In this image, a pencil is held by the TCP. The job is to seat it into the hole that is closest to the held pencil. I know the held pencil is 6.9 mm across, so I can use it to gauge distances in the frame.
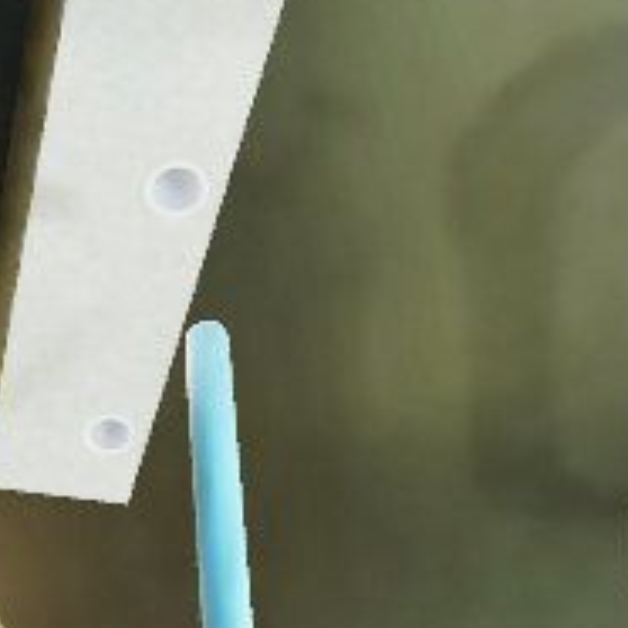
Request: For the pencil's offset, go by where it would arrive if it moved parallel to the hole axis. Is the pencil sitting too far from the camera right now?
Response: Yes

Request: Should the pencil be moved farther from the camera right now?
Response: No

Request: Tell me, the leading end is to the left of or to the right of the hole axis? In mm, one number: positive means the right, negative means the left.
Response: 4.5

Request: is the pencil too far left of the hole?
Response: no

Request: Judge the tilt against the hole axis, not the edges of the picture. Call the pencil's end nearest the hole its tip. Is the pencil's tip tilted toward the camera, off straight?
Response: No.

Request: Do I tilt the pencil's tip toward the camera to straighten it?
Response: Yes.

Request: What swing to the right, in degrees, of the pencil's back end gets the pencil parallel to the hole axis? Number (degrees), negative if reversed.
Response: -2

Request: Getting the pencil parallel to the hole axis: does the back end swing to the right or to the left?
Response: Left

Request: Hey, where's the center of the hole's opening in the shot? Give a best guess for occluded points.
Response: (176, 189)

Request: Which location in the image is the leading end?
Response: (206, 337)

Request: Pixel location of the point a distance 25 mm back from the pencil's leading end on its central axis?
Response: (214, 444)

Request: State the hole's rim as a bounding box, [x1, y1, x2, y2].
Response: [151, 167, 202, 212]

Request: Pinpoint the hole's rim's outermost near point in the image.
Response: (176, 167)

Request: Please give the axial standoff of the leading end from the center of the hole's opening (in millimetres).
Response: 27.6

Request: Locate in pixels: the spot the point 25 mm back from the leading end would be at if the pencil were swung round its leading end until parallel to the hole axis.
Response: (208, 460)

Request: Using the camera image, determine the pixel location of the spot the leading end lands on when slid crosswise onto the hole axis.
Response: (177, 317)

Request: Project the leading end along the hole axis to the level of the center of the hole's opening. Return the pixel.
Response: (204, 211)
